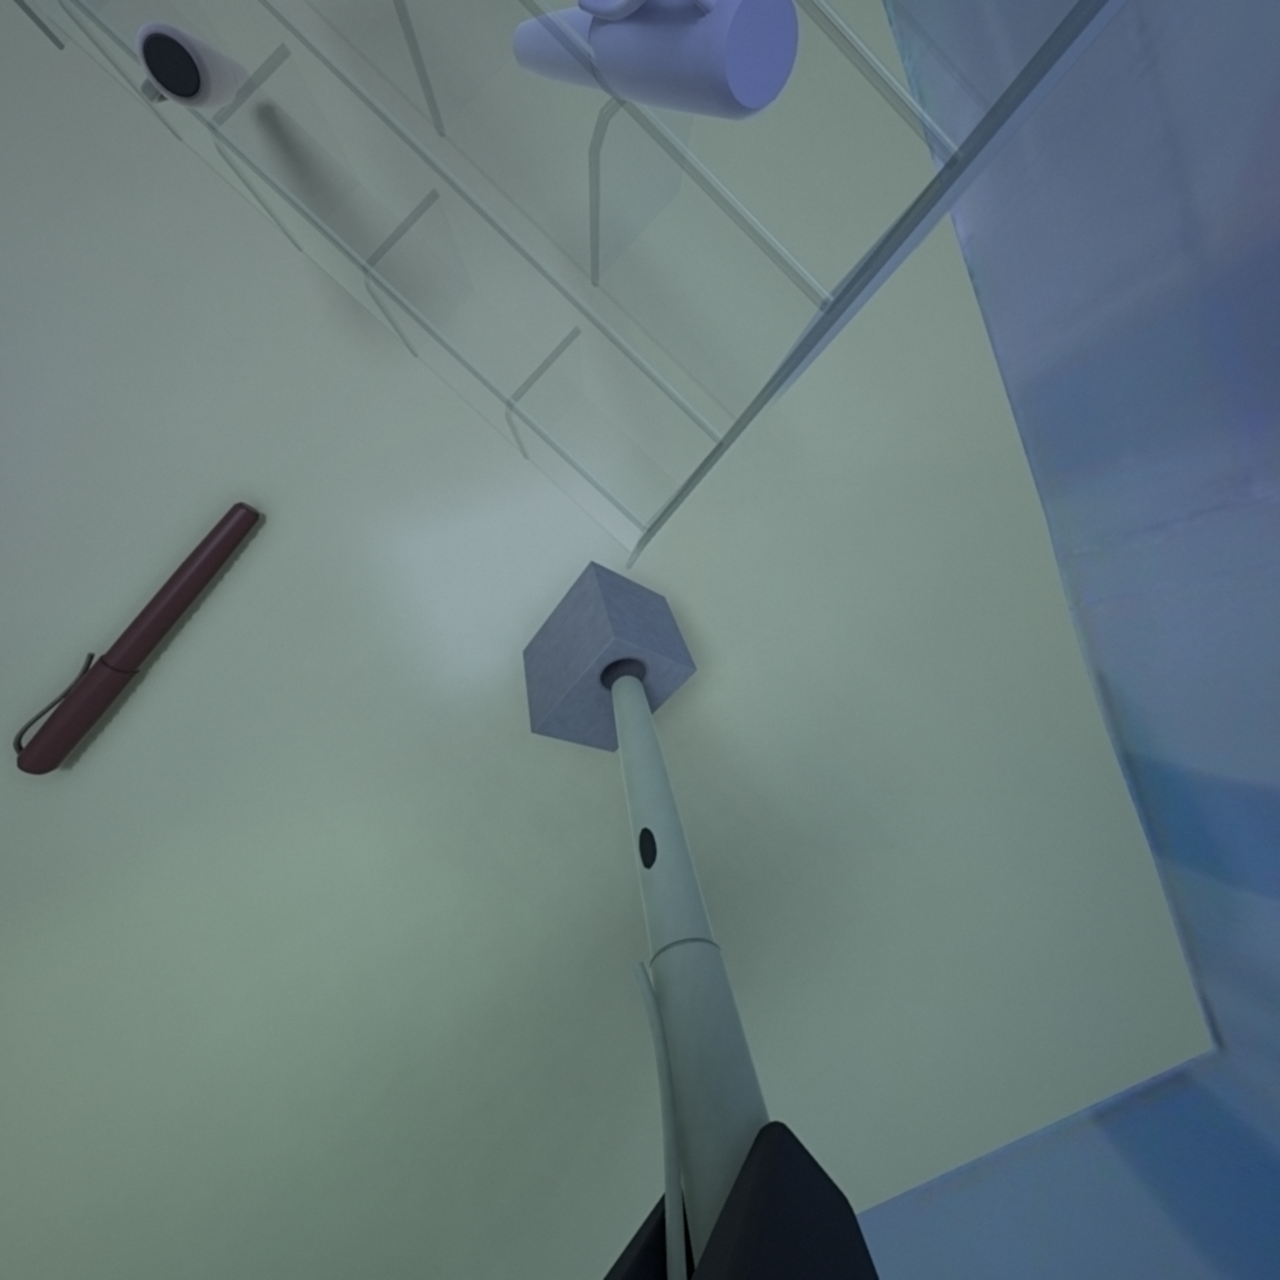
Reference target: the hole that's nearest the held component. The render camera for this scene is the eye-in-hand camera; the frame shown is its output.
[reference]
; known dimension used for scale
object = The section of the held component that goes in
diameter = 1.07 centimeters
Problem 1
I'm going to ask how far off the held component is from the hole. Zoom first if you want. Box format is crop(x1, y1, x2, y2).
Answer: crop(560, 630, 720, 790)
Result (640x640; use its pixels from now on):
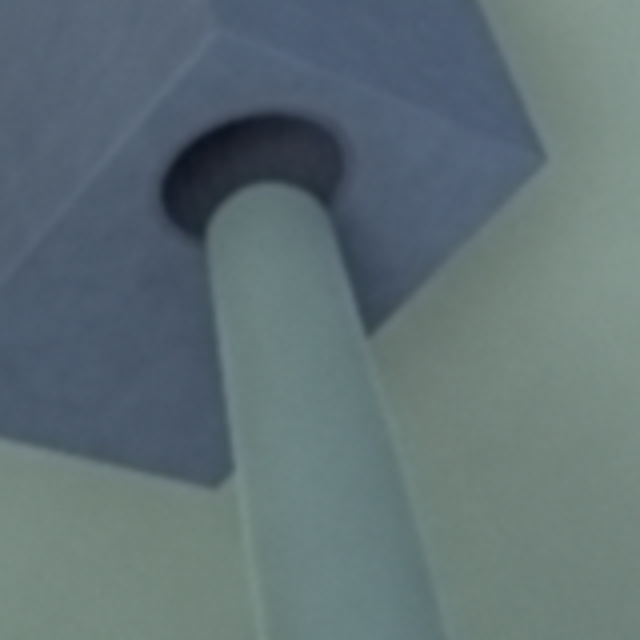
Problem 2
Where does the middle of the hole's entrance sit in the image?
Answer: [253, 180]
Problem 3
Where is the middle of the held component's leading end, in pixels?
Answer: [265, 221]
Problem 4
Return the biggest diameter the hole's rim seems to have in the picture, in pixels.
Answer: 190 px
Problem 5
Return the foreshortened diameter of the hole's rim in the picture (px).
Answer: 125 px
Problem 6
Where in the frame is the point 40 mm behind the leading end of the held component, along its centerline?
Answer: [342, 586]
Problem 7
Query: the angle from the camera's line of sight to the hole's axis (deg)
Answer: 49°
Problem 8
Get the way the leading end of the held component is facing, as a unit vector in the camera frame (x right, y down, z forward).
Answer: [-0.15, -0.51, 0.85]
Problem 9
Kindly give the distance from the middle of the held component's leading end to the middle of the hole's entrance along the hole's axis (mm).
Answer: 2.7 mm
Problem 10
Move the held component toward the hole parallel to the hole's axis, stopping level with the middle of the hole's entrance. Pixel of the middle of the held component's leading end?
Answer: [258, 196]
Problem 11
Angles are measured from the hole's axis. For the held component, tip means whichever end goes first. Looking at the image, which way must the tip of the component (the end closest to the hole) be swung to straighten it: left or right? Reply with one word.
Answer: left
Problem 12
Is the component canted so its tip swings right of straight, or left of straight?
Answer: Right
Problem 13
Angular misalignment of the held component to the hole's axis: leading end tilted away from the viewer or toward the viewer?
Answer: away
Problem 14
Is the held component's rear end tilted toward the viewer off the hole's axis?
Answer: yes
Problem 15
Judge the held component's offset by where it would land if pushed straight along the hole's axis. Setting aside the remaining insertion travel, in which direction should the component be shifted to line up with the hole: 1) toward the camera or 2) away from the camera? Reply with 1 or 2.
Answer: 1
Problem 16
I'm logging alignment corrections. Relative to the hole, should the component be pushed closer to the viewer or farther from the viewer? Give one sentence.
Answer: It should be pushed closer to the viewer.
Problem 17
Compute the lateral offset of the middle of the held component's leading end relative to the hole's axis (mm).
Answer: 2.1 mm
